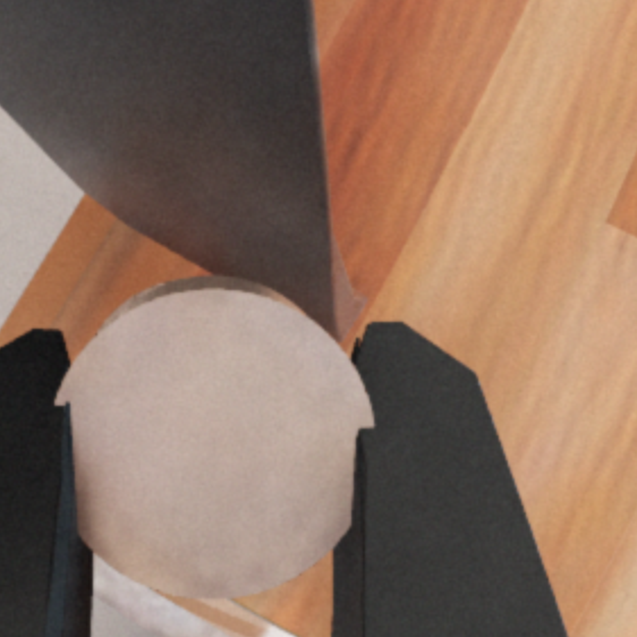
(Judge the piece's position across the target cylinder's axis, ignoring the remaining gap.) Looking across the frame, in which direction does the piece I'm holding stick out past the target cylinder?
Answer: To the right.

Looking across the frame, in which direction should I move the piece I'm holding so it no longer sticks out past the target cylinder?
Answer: To the left.

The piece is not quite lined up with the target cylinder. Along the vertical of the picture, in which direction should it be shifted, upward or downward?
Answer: Upward

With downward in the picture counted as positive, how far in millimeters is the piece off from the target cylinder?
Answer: +2.7 mm

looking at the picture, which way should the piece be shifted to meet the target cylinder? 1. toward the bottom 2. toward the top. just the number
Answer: 2

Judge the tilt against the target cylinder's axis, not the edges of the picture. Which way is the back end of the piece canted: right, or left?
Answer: It's canted right.

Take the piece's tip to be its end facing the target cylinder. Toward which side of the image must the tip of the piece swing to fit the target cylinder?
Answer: Right

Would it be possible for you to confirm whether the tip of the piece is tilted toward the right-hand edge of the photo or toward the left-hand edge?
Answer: It is tilted toward the left-hand edge.

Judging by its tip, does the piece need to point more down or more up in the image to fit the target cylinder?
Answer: down

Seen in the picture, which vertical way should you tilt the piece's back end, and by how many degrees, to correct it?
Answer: Up, 13°

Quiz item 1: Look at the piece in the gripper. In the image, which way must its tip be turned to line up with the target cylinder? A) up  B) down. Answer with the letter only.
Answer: B
